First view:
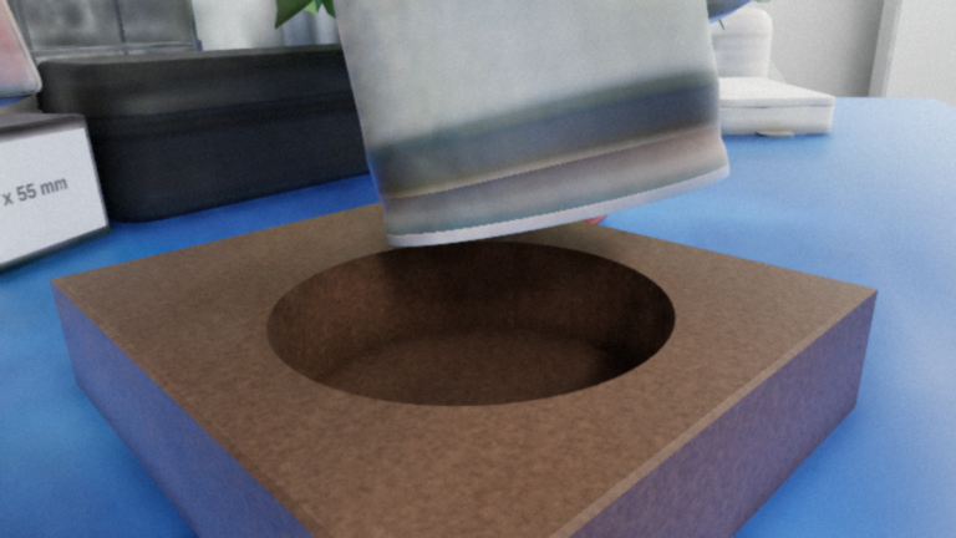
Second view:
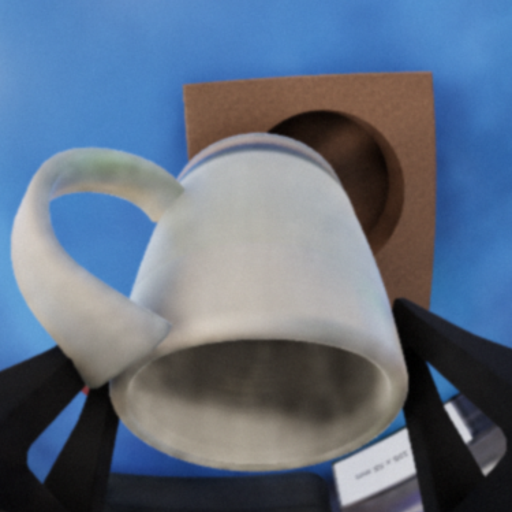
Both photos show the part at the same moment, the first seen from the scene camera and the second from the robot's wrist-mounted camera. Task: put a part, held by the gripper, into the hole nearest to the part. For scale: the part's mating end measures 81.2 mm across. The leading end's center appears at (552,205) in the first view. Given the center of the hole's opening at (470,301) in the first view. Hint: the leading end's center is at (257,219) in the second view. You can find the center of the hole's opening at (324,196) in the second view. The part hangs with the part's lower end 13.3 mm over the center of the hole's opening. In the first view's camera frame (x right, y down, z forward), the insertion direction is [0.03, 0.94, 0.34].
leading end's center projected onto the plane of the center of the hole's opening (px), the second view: (257,212)
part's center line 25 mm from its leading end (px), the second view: (259,250)
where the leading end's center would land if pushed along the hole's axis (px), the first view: (552,257)

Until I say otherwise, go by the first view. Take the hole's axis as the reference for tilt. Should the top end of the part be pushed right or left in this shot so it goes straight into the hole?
Right.

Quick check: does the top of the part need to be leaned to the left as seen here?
No.

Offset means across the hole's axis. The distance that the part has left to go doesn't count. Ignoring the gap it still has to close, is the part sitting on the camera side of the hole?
No

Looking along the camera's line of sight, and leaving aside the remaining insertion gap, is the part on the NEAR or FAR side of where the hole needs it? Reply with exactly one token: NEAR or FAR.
FAR
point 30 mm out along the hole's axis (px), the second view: (336,211)

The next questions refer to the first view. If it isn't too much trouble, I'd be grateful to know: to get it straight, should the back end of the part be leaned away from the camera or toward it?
Toward
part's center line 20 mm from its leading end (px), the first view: (536,121)
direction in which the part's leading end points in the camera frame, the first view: [0.21, 0.96, 0.16]
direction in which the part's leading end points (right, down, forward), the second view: [0.01, -0.36, 0.93]

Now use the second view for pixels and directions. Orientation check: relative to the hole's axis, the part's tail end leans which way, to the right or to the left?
right
